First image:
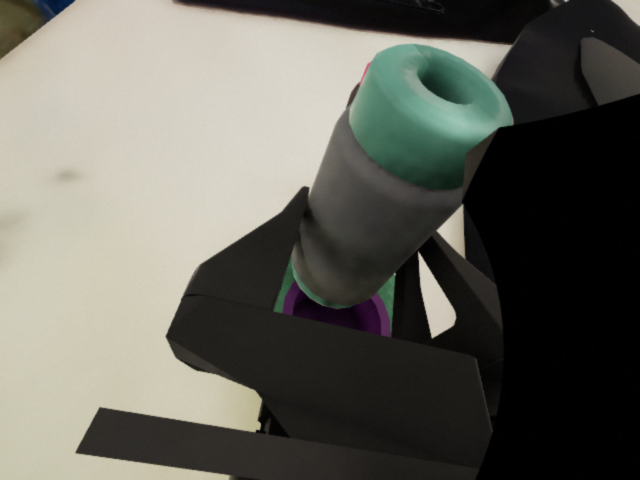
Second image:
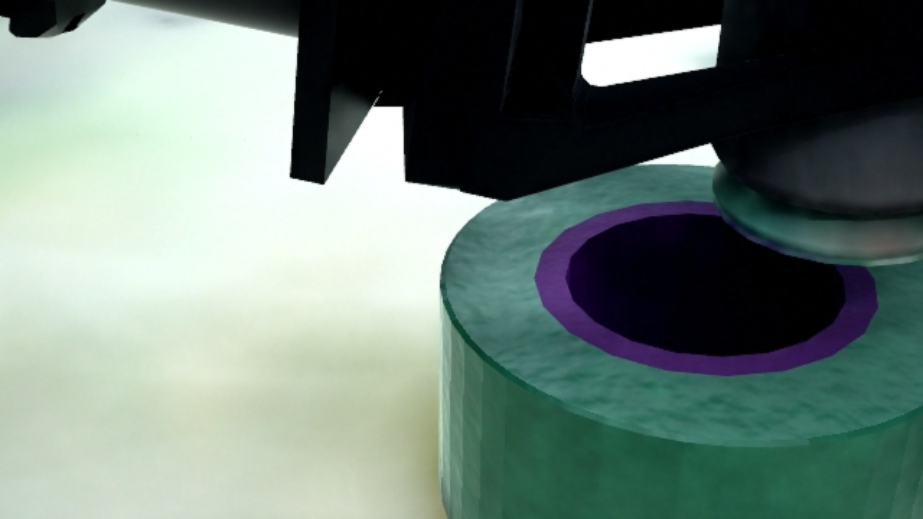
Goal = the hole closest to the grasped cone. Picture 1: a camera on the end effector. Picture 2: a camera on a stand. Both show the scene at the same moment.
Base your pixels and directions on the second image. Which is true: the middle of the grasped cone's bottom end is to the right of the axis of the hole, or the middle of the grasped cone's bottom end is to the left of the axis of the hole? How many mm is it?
23.1 mm right
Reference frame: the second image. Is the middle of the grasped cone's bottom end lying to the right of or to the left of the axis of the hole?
right
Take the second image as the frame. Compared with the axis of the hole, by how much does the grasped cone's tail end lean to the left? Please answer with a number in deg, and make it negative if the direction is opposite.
1
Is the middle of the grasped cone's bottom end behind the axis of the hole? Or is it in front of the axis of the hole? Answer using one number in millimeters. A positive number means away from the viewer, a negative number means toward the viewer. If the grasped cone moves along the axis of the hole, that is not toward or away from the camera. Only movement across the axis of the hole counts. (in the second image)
11.4
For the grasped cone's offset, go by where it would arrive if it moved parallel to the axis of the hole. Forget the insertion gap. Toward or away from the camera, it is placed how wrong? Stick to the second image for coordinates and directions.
Too far away from the camera
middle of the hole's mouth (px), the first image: (337, 317)
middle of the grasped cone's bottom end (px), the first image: (332, 267)
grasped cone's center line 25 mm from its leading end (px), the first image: (345, 247)
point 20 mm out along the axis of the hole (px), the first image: (347, 307)
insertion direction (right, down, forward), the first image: [-0.21, 0.51, 0.83]
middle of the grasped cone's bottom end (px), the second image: (841, 202)
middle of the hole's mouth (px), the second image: (704, 278)
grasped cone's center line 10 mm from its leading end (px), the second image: (848, 154)
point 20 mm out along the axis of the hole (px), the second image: (716, 186)
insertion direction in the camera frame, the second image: [-0.01, 0.86, 0.50]
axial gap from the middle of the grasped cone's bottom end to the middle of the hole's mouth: 14.5 mm
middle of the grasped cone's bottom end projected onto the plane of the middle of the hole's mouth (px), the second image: (829, 267)
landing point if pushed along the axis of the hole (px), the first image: (327, 277)
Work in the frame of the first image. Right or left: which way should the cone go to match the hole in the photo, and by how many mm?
Right, 6.2 mm
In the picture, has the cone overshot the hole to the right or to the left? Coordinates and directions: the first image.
It has overshot to the left.
